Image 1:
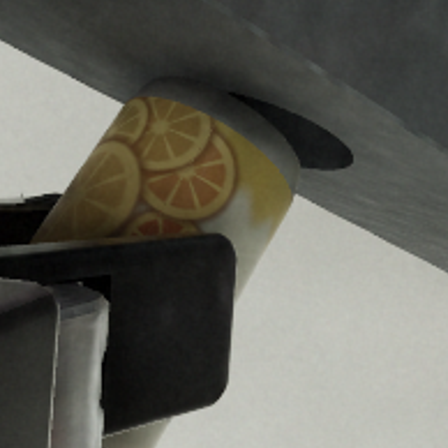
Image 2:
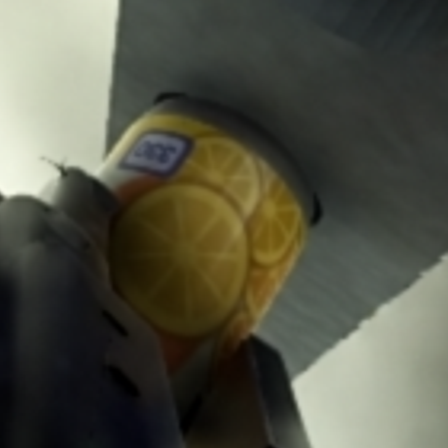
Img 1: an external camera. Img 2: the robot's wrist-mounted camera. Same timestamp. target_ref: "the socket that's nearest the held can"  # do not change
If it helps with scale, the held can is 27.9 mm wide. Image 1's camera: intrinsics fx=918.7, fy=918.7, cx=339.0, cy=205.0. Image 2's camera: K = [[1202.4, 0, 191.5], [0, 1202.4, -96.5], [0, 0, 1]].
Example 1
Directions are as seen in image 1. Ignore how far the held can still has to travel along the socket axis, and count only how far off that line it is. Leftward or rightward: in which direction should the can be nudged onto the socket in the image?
Rightward
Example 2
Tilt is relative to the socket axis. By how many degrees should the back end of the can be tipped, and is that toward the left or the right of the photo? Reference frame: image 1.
11°, toward the right.
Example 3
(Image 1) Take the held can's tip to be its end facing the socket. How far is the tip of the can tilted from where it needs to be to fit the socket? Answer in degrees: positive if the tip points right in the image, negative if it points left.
+11°
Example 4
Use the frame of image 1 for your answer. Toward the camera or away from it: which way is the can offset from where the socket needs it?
Toward
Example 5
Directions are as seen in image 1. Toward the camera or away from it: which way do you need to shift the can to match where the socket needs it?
Away
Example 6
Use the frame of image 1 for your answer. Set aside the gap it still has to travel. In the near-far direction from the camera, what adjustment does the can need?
Move it farther from the camera.
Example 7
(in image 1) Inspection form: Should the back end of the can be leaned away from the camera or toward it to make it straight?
The back end should be leaned 10° away from the camera.
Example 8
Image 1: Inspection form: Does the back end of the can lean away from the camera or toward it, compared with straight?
The back end leans 10° toward the camera.
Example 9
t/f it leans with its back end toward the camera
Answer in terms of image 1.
true
